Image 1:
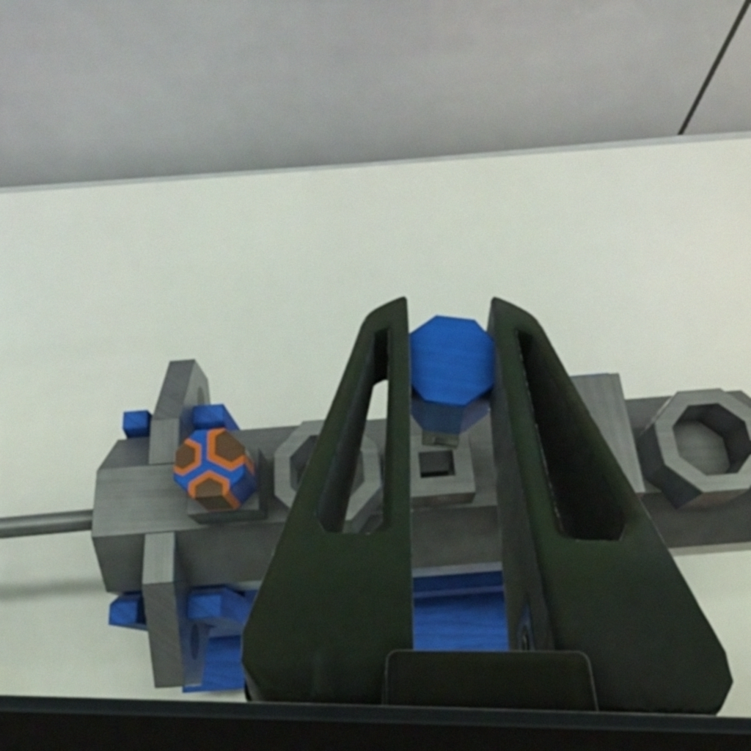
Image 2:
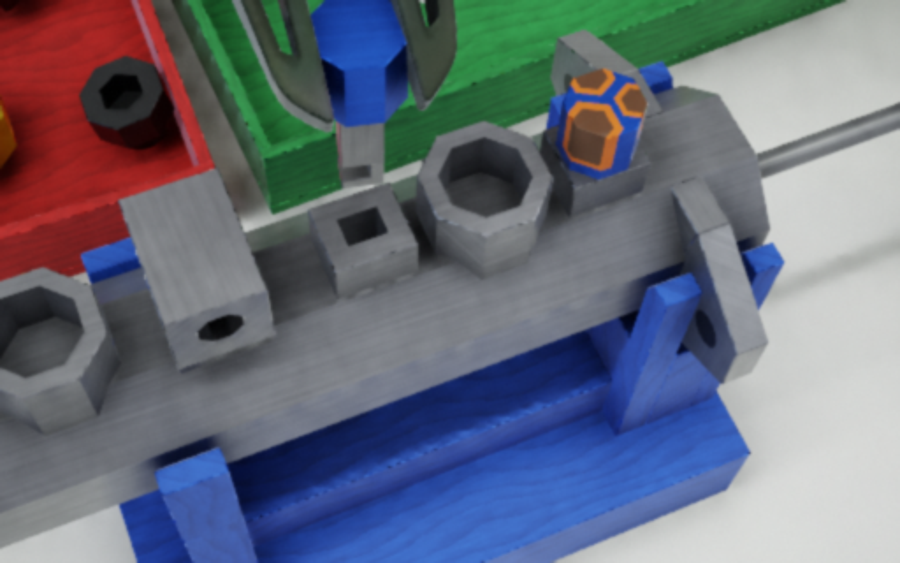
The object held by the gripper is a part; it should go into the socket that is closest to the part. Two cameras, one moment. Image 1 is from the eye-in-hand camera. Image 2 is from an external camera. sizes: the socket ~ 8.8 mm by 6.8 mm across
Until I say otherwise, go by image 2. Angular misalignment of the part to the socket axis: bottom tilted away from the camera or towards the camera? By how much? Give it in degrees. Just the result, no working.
Towards, 1°

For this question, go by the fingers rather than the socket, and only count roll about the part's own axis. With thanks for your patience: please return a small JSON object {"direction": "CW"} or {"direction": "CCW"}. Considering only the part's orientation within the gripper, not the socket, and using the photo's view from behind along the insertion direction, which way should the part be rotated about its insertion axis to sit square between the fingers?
{"direction": "CCW"}

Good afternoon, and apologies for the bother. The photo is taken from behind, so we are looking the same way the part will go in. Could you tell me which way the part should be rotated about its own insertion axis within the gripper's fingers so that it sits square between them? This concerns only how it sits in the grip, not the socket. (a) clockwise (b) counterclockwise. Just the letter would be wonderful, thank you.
b

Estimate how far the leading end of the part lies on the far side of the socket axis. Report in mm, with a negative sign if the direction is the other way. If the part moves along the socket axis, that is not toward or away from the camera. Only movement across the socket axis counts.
-1

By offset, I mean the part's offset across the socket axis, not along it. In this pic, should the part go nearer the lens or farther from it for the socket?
Farther

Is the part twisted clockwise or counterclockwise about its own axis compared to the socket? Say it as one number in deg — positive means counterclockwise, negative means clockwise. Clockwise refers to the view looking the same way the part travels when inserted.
-13

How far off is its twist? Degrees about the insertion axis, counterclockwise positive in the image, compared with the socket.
-13
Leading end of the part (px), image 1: (441, 434)
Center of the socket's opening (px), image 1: (436, 463)
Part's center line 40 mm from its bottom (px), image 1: (449, 363)
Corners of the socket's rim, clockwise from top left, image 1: (417, 452), (452, 449), (455, 475), (420, 478)
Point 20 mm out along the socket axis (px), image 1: (440, 439)
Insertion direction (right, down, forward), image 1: [0.04, 0.39, 0.92]
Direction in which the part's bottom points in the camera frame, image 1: [0.05, 0.38, 0.93]
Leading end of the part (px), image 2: (360, 173)
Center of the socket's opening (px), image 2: (362, 226)
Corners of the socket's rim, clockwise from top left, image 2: (336, 219), (376, 206), (389, 232), (348, 246)
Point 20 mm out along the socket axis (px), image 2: (360, 172)
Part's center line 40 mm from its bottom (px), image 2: (357, 37)
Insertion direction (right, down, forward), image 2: [-0.04, 0.47, 0.88]
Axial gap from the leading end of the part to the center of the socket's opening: 21 mm
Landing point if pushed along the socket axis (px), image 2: (363, 229)
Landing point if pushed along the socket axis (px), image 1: (437, 461)

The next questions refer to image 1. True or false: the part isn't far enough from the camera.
False
